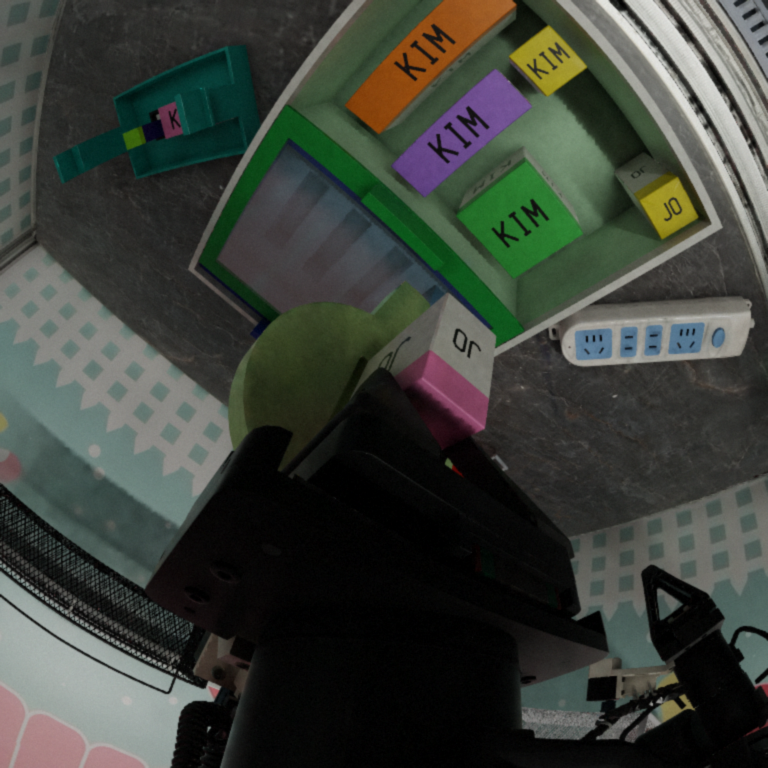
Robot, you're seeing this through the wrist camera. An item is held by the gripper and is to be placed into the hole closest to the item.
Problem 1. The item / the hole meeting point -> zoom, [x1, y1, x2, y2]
[270, 290, 520, 540]
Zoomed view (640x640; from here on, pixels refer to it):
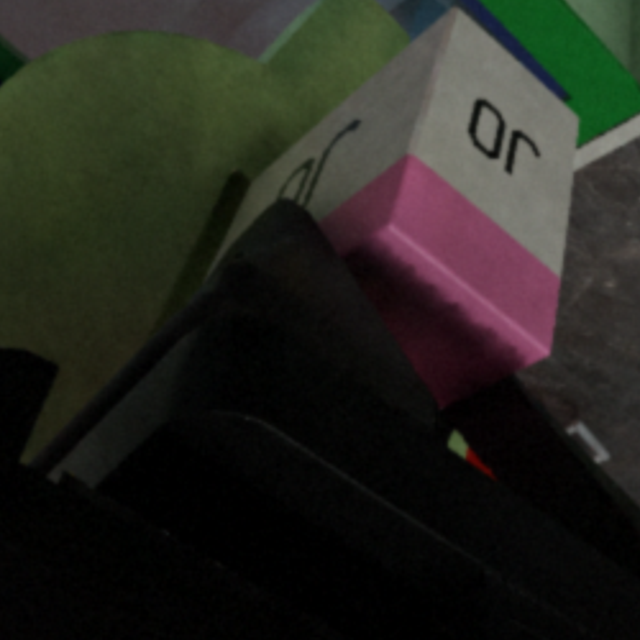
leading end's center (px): [269, 322]
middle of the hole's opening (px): [248, 312]
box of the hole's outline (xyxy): [127, 166, 344, 476]
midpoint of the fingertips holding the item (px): [352, 298]
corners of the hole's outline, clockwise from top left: [234, 166], [344, 260], [265, 476], [127, 378]
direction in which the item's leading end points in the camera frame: [-0.58, 0.44, 0.69]
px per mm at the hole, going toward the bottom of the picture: 5.3
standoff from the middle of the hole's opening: 3.7 mm
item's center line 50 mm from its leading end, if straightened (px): [471, 214]
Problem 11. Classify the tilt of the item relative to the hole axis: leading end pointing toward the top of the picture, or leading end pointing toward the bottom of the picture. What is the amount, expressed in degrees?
down, 4°
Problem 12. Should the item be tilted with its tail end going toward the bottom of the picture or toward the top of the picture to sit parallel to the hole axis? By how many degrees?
down, 4°
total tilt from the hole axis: 5°
